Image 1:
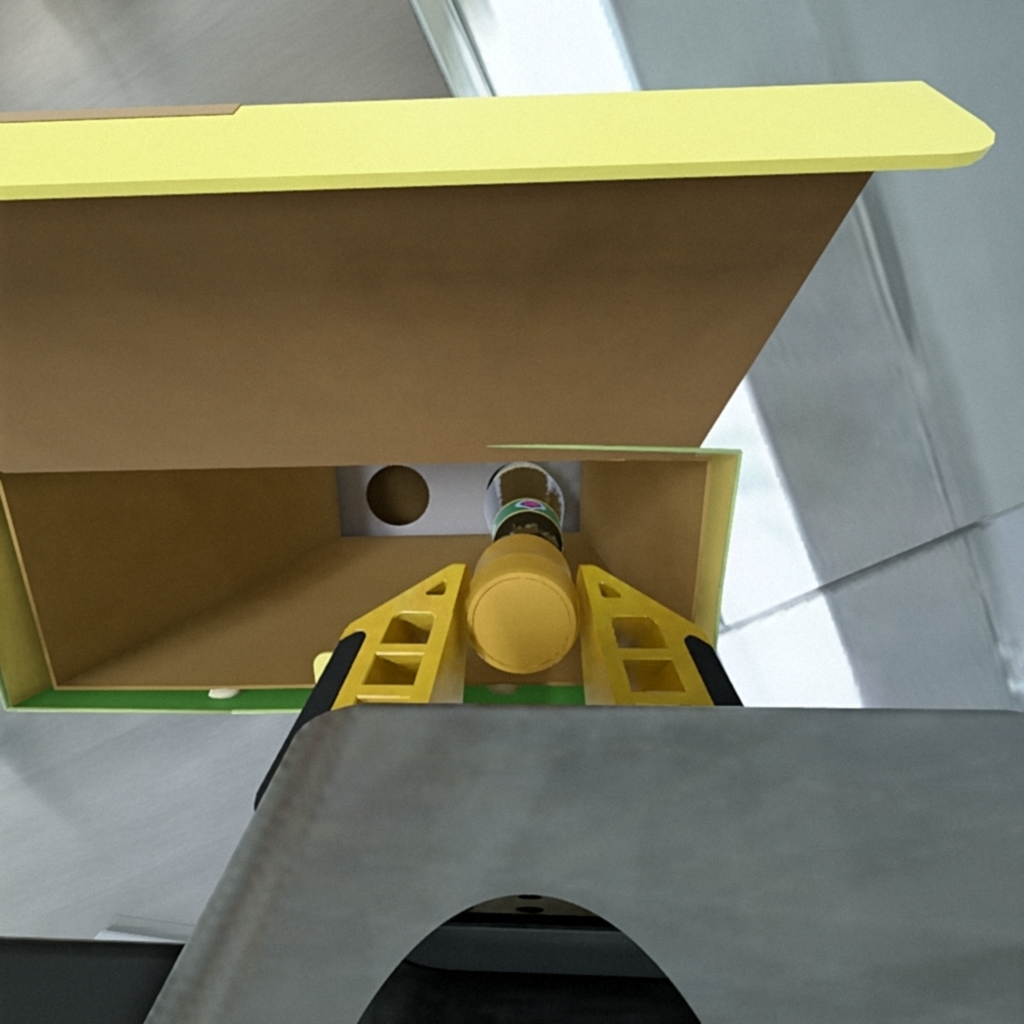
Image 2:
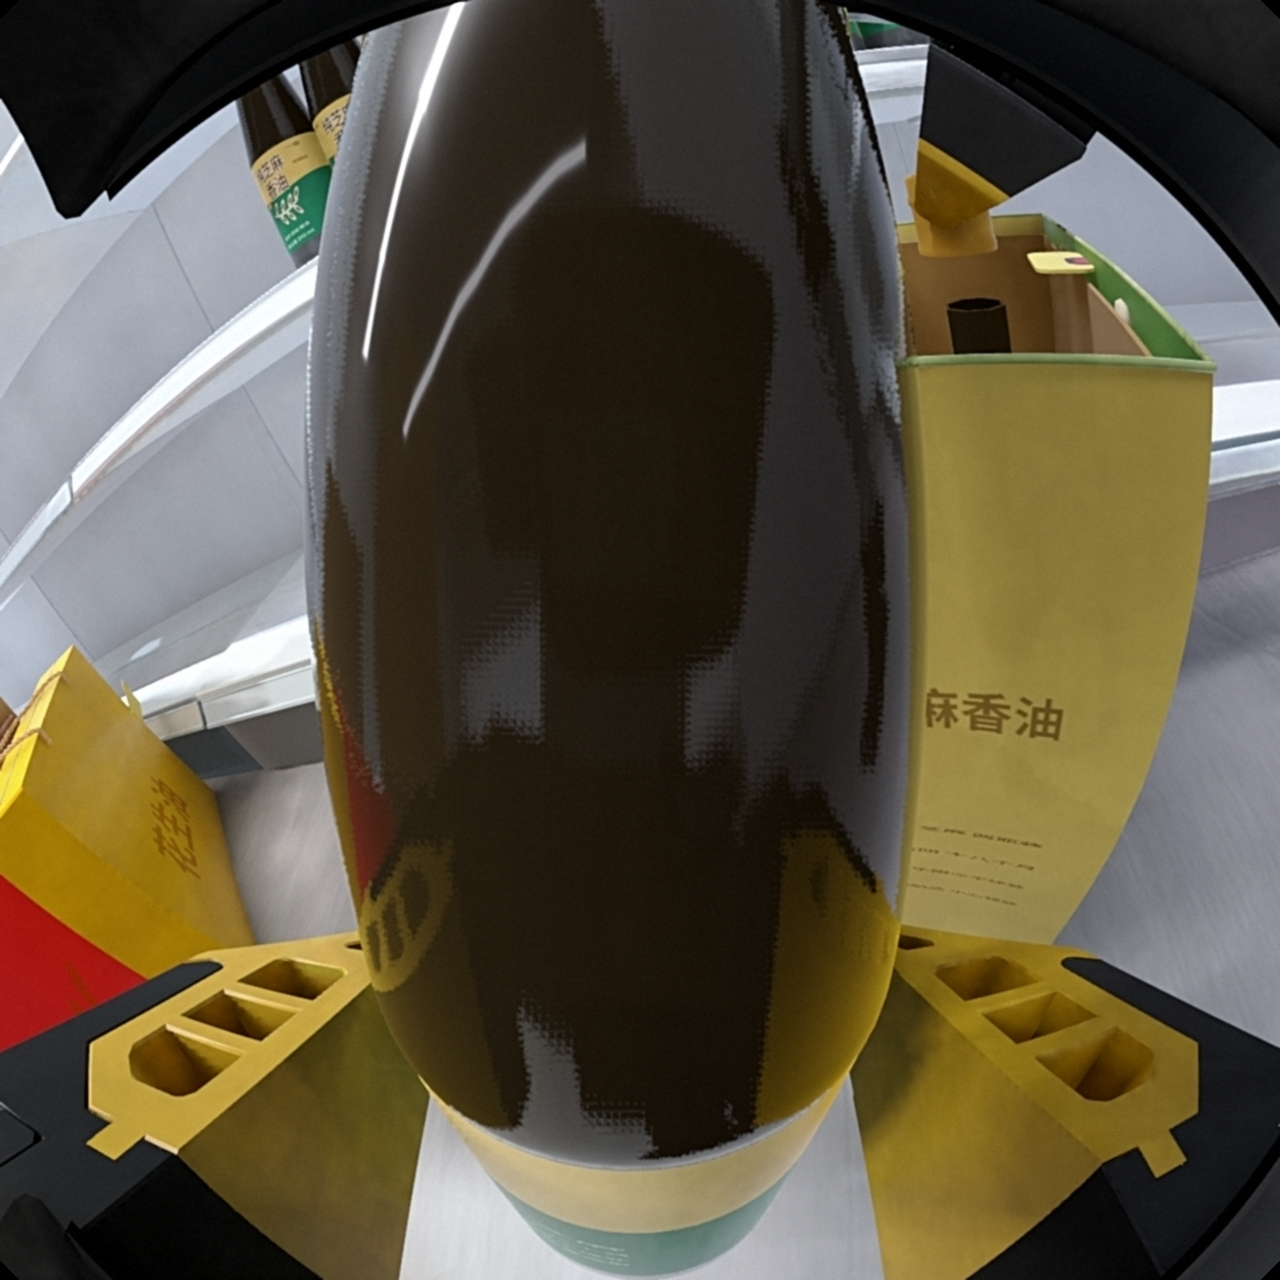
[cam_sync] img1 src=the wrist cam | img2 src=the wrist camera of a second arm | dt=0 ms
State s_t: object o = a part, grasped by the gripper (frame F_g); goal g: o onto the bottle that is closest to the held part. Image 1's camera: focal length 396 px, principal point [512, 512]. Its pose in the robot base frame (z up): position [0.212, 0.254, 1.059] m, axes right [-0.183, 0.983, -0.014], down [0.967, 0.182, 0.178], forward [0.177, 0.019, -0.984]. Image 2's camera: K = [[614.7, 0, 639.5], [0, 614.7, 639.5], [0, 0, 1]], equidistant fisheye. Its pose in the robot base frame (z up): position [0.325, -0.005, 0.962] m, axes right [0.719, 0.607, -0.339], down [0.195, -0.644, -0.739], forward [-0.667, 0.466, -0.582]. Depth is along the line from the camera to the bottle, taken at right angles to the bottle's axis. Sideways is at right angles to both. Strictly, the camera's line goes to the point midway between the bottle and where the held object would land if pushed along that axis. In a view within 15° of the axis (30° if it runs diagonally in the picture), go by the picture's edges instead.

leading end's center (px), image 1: [522, 579]
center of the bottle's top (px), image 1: [529, 564]
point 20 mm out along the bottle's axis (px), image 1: [531, 581]
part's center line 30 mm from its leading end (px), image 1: [521, 617]
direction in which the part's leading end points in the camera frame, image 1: [0.03, -0.19, 0.98]
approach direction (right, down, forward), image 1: [0.01, -0.18, 0.98]
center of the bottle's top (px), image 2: [974, 304]
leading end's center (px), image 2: [958, 249]
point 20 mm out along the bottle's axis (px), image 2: [966, 259]
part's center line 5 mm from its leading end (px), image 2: [956, 238]
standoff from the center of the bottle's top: 25.0 mm
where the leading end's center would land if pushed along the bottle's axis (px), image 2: [968, 306]
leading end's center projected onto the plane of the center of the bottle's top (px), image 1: [521, 558]
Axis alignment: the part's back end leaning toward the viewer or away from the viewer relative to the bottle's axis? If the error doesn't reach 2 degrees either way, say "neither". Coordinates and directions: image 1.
neither
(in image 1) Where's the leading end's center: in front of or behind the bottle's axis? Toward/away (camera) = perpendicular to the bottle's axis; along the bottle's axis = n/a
in front
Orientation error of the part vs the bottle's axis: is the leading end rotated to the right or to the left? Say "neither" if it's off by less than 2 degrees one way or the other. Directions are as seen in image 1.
neither
